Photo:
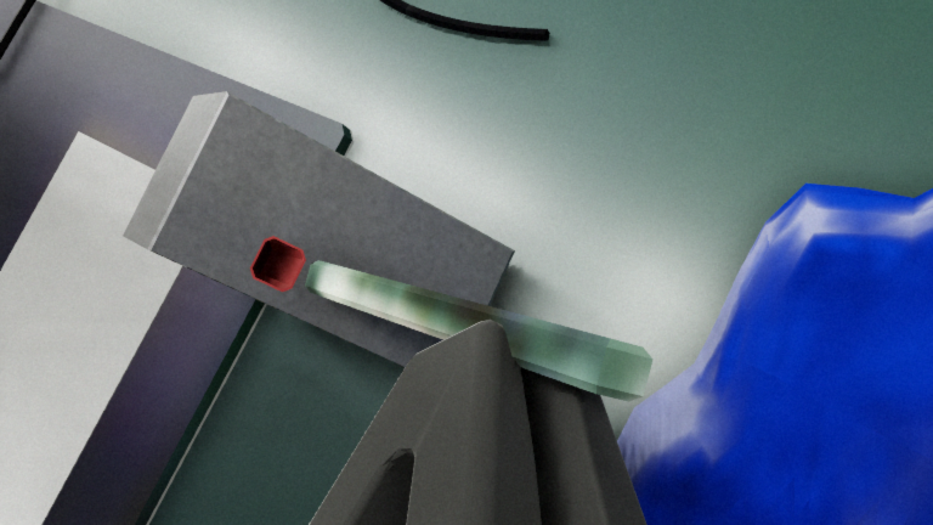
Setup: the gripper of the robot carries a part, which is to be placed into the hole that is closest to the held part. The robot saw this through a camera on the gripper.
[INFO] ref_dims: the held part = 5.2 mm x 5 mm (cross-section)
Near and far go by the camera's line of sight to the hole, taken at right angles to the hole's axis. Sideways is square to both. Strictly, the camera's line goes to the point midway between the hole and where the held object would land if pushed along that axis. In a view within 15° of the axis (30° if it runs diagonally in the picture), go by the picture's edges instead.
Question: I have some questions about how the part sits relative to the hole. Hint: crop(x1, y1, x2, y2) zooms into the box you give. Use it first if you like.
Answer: crop(200, 140, 420, 360)
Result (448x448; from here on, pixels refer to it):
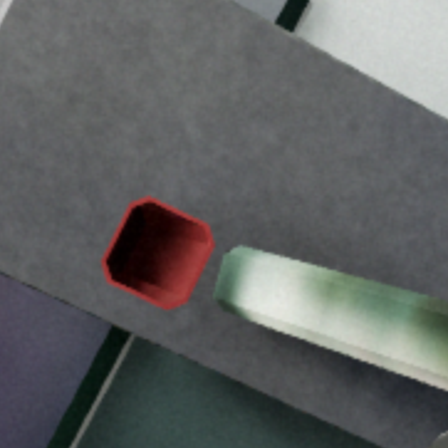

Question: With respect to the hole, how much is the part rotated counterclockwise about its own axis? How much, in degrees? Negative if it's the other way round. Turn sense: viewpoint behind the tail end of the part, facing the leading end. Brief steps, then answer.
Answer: Across its leading end, its midline runs from (242, 315) to (259, 250)
Matched to the hole, that would run from (236, 313) to (265, 252)
So it's rolled about 11° counterclockwise
So: 11

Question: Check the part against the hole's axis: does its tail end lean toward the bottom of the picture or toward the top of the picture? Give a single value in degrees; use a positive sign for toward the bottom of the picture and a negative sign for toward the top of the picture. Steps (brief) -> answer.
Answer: Leading end at (250, 282)
30 mm back along its center line: (414, 333)
If it were straight, that would be at (409, 342)
The difference has a component of 10.1 px toward the top of the picture
At about 16.05 px/mm, that's 10.1 / 16.05 = 0.6 mm
Its tail end leans asin(0.6 / 30) = 1° that way, so its leading end points toward the bottom of the picture
So: -1

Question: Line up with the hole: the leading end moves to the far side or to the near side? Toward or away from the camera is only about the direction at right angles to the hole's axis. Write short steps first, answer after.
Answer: Leading end at (250, 282), hole at (158, 253)
Gap along the axis ≈ 7.8 mm
Pushed straight in, it lands at (217, 270)
Its miss has a component of 61.6 px to the far side
Scale that way ≈ 12.36 px/mm
Offset = 61.6 / 12.36 = 5.0 mm
So: Near side
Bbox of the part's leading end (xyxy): [209, 242, 291, 323]
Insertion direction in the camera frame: [-0.45, -0.11, 0.89]
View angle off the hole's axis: 18°
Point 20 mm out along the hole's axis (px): (243, 285)
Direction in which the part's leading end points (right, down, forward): [-0.46, -0.09, 0.88]
